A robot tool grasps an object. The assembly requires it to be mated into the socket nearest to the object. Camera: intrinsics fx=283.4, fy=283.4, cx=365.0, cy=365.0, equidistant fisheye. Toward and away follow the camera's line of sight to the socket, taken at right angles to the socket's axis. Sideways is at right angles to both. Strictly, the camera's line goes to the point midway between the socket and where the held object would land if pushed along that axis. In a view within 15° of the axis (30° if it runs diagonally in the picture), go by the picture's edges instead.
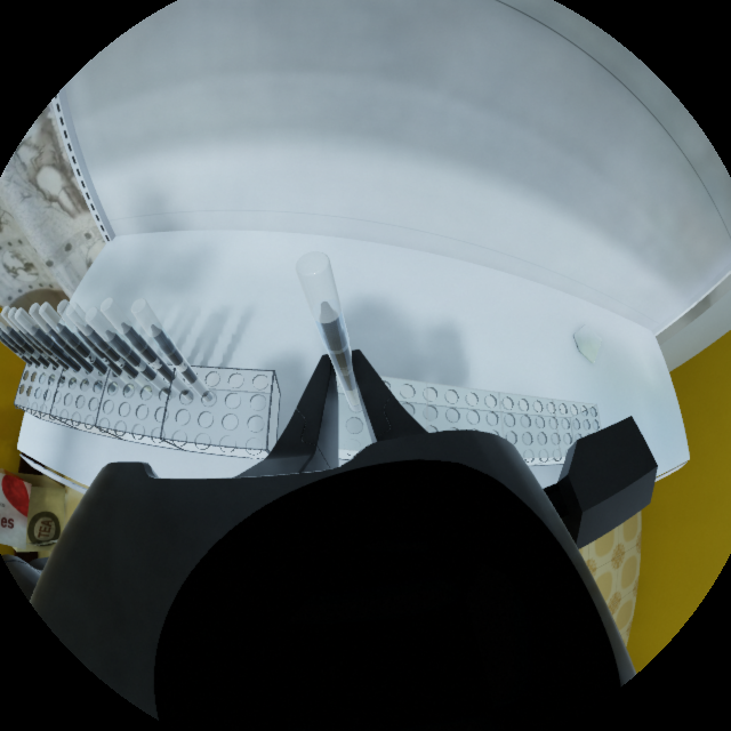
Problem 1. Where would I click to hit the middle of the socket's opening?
(356, 404)

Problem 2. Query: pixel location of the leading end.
(357, 405)

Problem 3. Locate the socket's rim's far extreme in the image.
(359, 397)

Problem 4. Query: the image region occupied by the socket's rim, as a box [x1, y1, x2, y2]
[348, 396, 364, 412]

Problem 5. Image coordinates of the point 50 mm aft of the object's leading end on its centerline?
(347, 377)

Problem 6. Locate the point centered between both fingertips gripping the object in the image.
(340, 359)

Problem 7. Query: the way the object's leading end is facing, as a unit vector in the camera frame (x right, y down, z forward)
[0.07, 0.42, 0.91]

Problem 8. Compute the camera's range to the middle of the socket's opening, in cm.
20.1 cm

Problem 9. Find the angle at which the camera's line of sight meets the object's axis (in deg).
18°

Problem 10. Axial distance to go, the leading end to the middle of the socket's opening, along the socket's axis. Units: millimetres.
7.8 mm

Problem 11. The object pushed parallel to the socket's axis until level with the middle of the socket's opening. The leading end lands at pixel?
(355, 408)

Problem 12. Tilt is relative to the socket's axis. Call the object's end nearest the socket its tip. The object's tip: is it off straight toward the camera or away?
Away, by 7°.

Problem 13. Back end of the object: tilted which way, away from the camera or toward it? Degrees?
Toward the camera, 7°

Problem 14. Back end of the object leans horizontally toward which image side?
Left

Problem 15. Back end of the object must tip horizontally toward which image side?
Right

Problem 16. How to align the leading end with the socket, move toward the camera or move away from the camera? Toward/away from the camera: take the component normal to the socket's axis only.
away

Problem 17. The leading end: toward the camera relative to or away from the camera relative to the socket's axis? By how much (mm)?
toward, 3.2 mm
